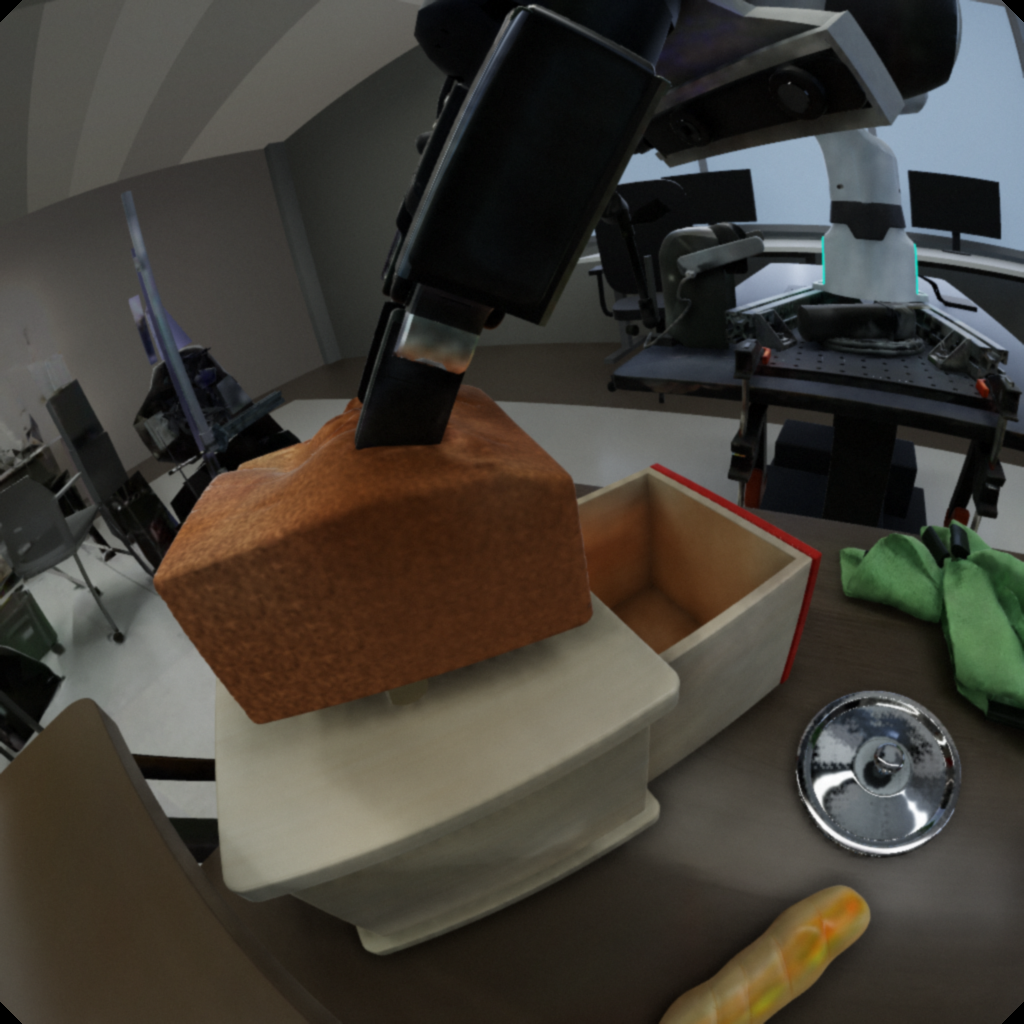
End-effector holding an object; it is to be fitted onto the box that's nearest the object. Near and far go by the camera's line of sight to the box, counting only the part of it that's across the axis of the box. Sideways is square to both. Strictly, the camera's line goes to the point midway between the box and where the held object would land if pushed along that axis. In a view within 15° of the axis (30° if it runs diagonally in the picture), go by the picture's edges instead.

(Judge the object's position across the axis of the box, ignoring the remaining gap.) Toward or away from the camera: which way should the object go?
Toward the camera
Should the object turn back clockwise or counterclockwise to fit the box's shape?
counterclockwise
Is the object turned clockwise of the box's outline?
Yes.
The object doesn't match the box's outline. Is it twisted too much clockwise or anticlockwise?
clockwise
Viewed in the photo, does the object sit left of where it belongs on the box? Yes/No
No
